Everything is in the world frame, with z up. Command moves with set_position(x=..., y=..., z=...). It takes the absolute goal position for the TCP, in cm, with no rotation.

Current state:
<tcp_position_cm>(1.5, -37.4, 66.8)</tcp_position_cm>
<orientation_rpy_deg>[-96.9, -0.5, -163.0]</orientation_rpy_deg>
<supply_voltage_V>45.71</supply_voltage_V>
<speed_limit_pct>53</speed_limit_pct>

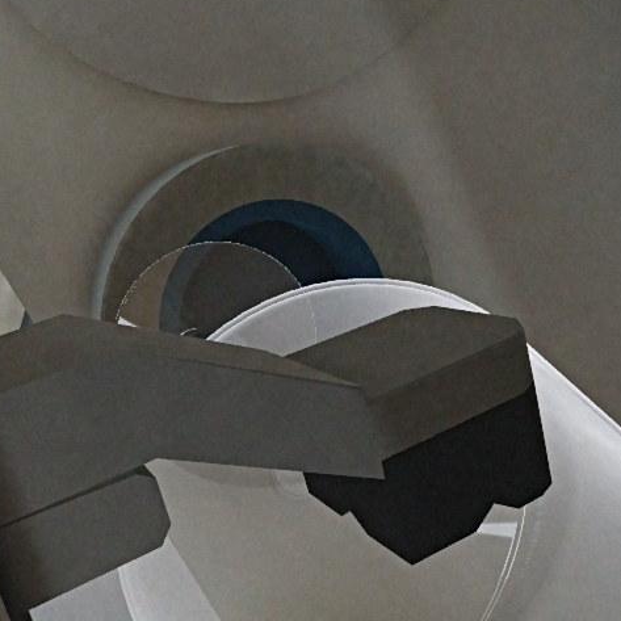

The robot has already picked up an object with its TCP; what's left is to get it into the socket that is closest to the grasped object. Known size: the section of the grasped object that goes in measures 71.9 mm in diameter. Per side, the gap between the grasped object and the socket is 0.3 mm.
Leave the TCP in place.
set_position(x=1.5, y=-37.4, z=66.8)
